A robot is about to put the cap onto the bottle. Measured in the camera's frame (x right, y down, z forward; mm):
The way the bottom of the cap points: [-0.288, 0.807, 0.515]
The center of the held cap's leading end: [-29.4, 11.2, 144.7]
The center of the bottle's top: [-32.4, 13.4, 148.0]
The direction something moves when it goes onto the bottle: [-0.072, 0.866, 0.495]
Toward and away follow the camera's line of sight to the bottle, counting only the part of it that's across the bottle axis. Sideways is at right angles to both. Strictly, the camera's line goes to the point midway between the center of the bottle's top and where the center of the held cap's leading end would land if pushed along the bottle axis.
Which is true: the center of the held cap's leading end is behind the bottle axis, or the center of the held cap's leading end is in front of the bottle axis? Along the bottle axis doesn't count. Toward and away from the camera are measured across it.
in front

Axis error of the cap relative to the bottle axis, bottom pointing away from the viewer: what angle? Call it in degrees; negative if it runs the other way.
5

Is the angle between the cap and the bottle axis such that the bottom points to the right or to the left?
left

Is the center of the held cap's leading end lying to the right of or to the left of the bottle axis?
right
